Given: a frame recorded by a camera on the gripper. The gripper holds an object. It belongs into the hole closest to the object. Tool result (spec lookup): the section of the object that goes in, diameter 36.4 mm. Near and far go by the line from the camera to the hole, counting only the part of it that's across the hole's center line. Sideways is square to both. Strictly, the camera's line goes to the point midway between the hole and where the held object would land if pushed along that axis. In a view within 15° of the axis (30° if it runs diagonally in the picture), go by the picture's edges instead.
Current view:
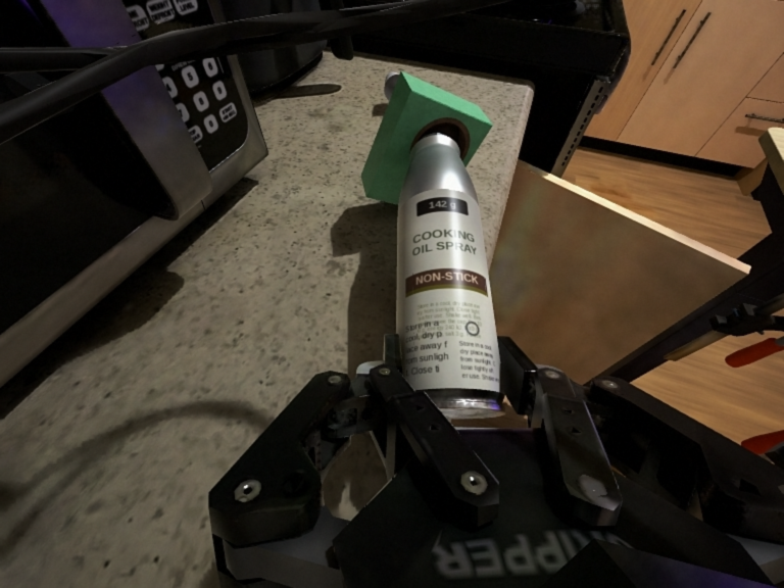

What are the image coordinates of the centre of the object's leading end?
x=433, y=147

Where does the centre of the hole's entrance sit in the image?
x=439, y=149

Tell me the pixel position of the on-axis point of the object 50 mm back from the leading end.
x=437, y=198

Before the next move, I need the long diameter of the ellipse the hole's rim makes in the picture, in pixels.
57 px

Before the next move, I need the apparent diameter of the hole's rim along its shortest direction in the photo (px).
44 px

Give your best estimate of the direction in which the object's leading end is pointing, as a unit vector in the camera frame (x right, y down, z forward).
[0.02, -0.90, 0.44]

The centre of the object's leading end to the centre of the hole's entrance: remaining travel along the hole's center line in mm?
4.2 mm

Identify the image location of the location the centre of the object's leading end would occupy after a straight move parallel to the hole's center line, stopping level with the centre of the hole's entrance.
x=432, y=144

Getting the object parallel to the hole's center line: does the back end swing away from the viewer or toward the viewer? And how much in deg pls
toward, 2 degrees

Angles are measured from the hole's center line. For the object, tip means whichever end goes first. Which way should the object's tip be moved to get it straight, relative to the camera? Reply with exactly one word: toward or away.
away

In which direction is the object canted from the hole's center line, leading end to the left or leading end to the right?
right

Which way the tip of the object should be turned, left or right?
It should be turned to the left.

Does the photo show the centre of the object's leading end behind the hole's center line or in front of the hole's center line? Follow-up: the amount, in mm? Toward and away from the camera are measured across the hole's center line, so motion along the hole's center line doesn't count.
in front, 7.8 mm

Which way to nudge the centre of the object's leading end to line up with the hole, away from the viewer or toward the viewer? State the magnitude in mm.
away, 7.8 mm
